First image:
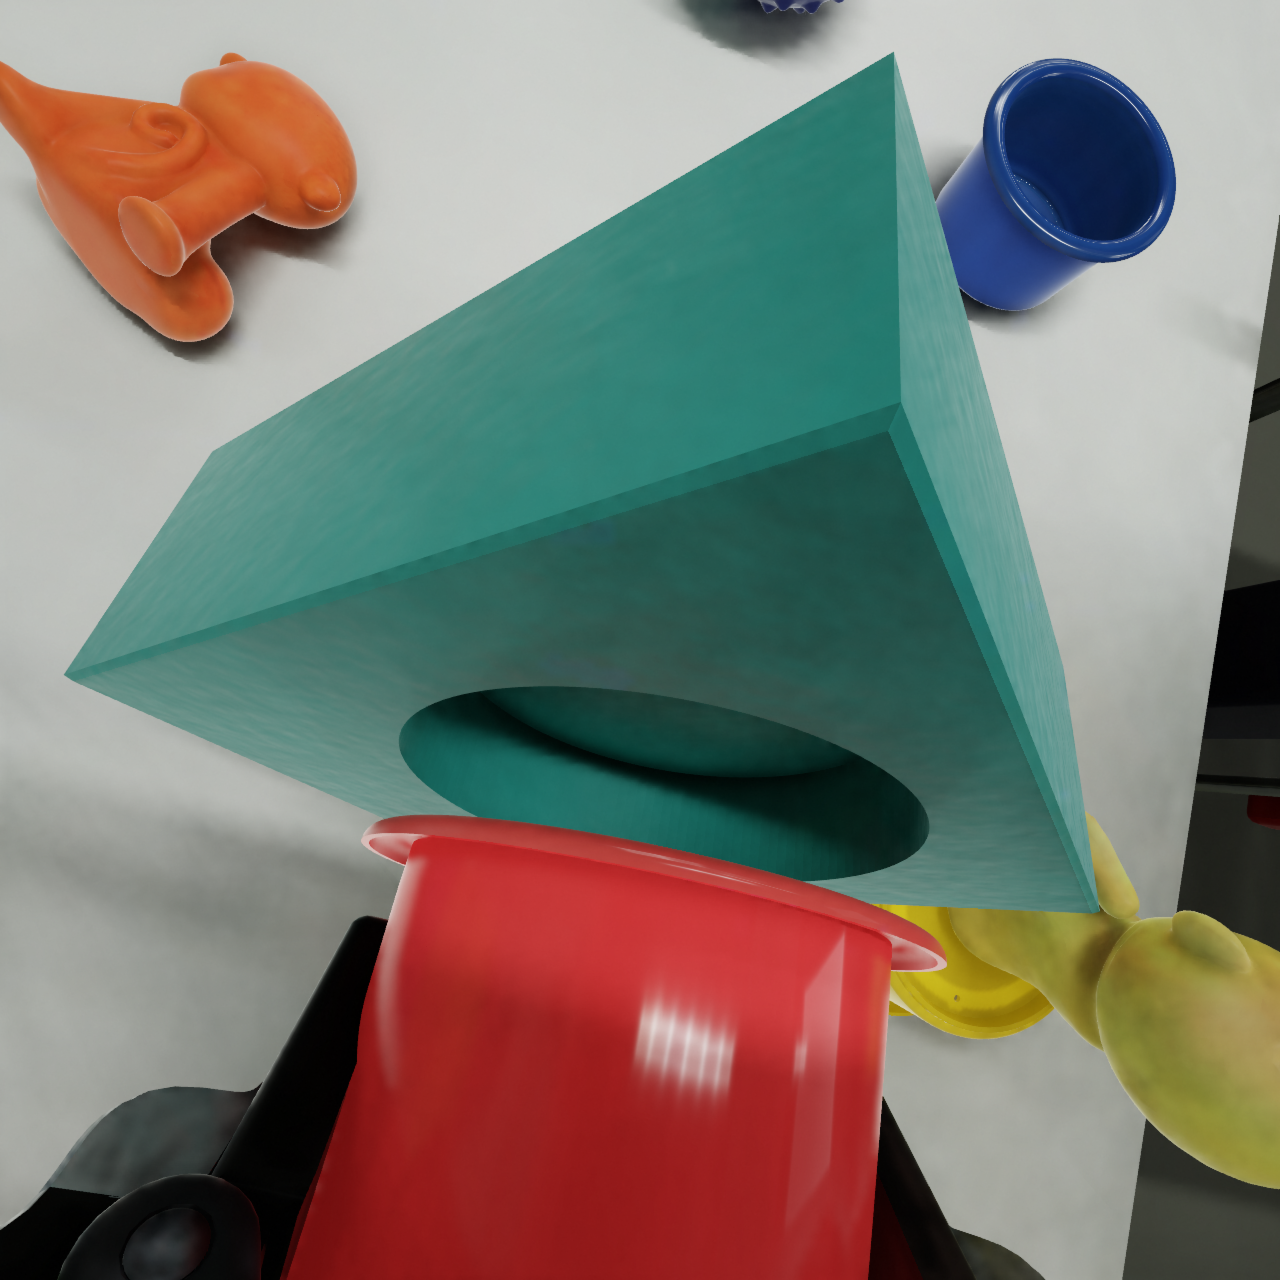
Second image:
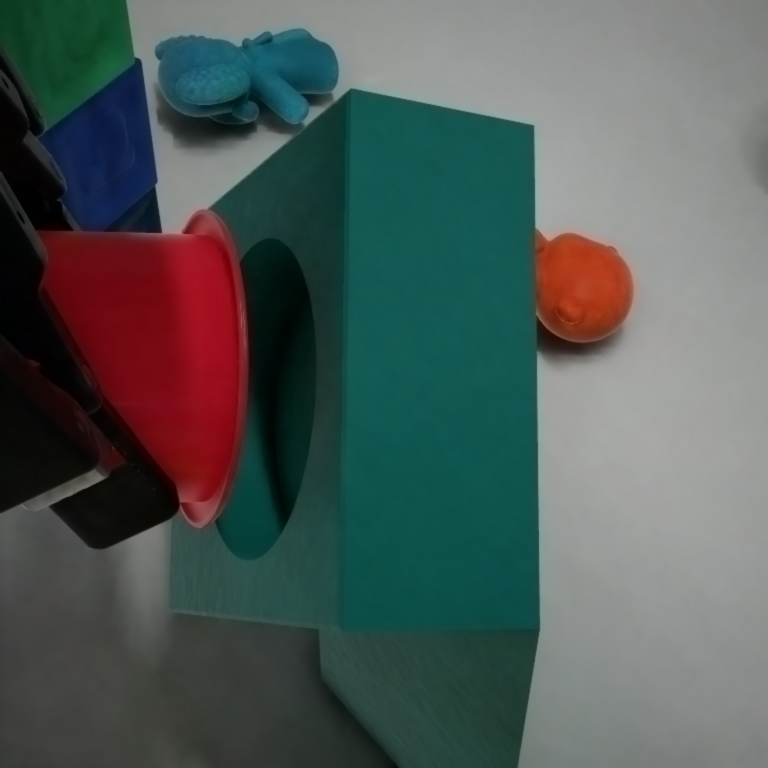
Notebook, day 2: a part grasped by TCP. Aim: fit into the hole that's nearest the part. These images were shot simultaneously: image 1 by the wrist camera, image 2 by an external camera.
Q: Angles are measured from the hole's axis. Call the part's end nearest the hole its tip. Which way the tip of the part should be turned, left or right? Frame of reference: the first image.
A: It should be turned to the left.

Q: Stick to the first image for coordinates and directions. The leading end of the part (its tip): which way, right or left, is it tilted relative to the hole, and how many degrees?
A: Right, 2°

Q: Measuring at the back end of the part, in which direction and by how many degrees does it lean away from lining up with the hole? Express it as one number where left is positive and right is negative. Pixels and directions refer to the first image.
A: +2°

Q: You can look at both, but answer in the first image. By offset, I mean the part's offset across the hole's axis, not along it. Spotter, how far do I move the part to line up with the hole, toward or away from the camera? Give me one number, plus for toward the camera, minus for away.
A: -7.0 mm

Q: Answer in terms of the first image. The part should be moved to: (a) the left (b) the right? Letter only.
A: a

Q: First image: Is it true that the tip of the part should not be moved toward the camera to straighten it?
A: Yes
